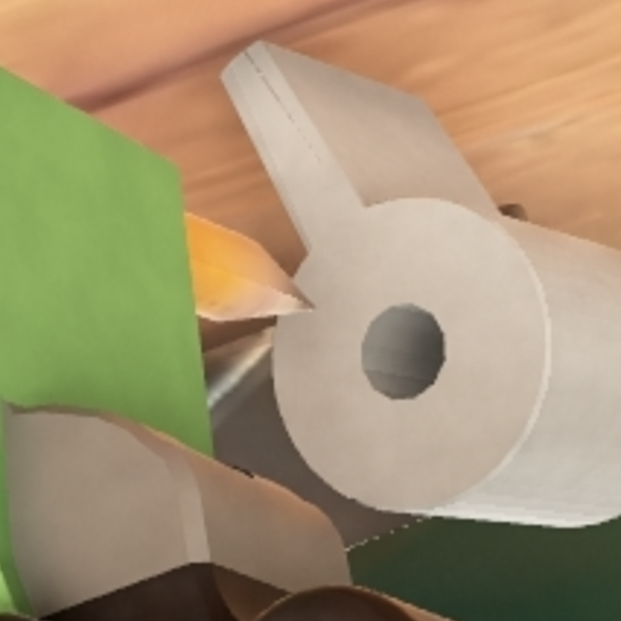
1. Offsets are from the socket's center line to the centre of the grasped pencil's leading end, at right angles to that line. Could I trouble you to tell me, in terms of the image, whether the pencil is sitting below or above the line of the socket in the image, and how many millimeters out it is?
Above, 2 mm
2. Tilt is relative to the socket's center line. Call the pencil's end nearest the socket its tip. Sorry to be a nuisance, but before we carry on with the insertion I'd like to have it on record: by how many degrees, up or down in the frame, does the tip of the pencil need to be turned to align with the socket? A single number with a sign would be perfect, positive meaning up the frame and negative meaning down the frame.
+4.6°
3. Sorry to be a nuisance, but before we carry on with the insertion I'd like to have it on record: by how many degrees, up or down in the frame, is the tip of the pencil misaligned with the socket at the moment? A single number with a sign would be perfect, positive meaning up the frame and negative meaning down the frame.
-4.6°
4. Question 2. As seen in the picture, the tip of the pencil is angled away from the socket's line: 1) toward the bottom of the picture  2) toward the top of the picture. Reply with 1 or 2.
1
